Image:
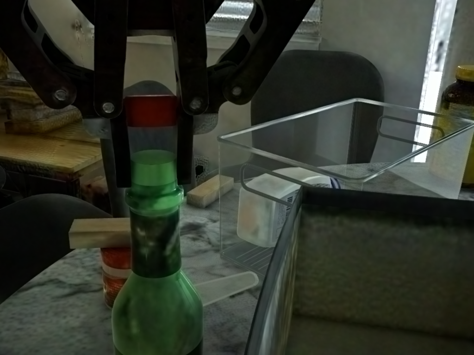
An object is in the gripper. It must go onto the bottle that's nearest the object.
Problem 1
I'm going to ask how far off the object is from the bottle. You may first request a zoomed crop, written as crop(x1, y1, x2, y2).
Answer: crop(100, 60, 210, 170)
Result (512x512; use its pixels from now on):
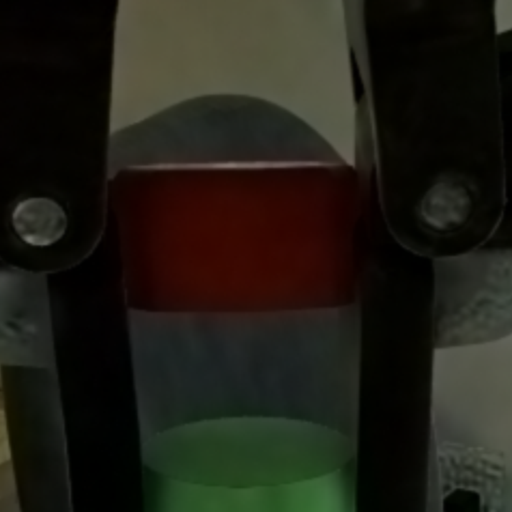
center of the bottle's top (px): (247, 449)
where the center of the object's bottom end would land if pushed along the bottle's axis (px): (246, 450)
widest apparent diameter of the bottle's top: 218 px
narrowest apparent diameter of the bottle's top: 71 px
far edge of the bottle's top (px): (246, 415)
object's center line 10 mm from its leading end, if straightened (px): (238, 203)
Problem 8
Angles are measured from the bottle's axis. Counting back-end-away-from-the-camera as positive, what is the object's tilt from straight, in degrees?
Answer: 11 degrees
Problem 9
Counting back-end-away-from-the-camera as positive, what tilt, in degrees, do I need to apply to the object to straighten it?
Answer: -11 degrees
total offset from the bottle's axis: 0.2 mm
